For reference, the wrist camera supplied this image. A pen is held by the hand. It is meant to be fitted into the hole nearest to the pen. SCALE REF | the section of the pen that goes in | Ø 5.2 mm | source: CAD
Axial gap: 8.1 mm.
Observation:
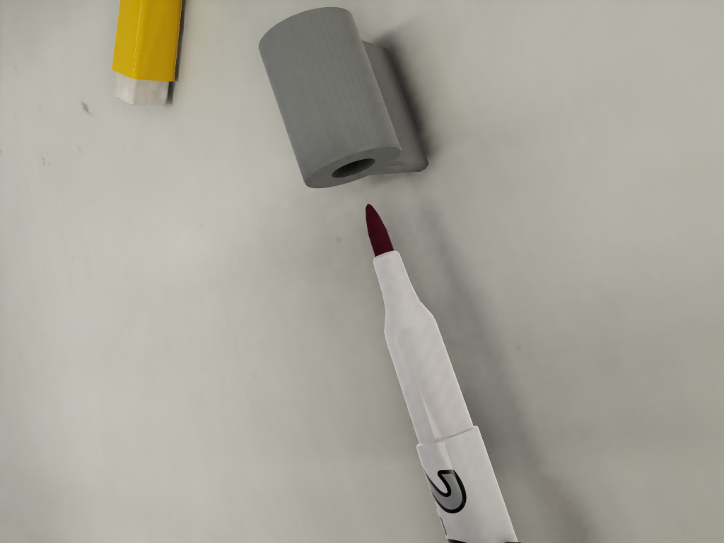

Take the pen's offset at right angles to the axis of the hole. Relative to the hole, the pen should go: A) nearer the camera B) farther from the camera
B
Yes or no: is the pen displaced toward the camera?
Yes
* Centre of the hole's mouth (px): (353, 168)
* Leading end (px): (367, 204)
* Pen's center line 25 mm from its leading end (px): (416, 345)
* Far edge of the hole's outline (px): (355, 173)
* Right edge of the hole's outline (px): (375, 160)
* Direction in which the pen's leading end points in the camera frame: [-0.31, -0.94, 0.14]
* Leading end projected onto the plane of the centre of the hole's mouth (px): (352, 160)
